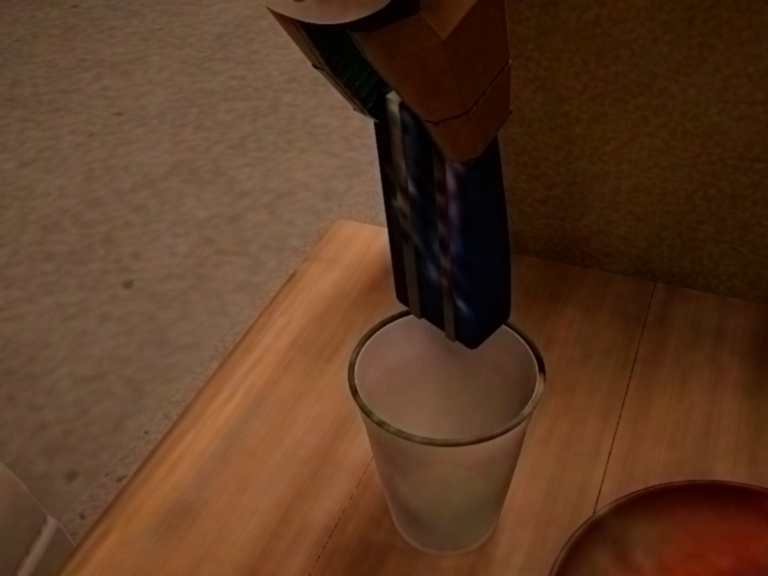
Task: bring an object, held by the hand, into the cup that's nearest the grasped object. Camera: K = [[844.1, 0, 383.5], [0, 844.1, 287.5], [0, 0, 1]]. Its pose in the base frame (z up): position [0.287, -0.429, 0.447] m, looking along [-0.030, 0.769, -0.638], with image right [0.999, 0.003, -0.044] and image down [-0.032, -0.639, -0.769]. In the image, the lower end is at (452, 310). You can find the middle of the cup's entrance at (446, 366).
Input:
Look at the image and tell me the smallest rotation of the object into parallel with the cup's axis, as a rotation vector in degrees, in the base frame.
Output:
[-7, 3, 0]
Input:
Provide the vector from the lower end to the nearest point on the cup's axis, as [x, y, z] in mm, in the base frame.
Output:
[-4.2, -20.3, 0.0]
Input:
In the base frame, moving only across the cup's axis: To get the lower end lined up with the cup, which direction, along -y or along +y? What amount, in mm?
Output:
-y, 20.3 mm
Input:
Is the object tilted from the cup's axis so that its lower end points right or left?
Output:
Right
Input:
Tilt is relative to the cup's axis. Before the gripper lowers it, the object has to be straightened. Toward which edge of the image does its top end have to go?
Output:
Right
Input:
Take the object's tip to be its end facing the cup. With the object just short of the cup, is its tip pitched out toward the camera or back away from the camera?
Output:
Back away from the camera
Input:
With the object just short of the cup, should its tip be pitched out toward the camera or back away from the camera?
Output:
Out toward the camera
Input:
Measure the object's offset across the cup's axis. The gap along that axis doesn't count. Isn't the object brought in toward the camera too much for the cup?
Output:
No
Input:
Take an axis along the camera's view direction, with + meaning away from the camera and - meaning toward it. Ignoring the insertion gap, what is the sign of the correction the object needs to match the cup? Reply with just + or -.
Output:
-
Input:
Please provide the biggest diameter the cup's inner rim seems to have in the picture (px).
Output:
186 px
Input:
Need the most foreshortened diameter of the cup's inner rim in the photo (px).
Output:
131 px
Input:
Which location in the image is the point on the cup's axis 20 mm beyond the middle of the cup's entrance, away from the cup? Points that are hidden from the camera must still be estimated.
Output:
(446, 339)
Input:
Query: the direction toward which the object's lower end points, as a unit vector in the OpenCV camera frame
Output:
[0.10, 0.68, 0.73]
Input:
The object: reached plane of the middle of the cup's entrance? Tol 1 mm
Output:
No
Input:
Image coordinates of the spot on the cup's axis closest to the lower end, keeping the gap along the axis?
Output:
(446, 336)
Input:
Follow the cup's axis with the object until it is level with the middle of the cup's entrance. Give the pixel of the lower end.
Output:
(451, 340)
